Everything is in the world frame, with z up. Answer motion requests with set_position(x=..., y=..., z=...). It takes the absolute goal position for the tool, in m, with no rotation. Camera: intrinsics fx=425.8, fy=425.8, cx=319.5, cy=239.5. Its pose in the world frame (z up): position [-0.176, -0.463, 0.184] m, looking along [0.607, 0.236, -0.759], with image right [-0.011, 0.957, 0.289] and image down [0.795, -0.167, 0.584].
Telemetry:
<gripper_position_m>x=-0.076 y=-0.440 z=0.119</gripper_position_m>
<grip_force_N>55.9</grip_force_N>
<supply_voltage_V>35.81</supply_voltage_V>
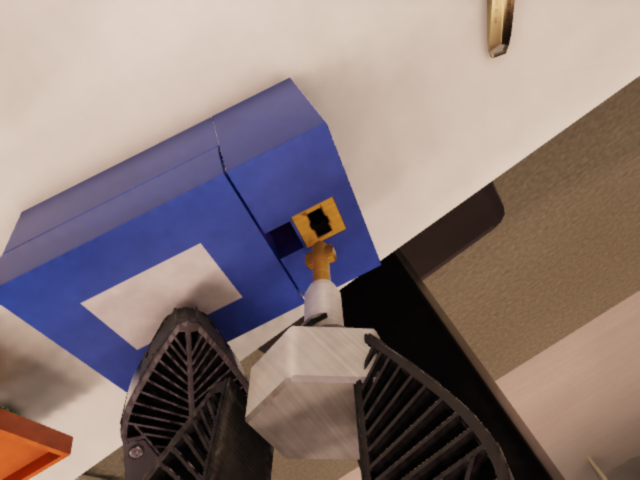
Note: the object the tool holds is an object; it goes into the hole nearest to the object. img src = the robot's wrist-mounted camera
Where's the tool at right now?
x=-0.076 y=-0.440 z=0.119
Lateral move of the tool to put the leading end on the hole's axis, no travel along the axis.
set_position(x=-0.078, y=-0.437, z=0.119)
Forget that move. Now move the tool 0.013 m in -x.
set_position(x=-0.089, y=-0.440, z=0.119)
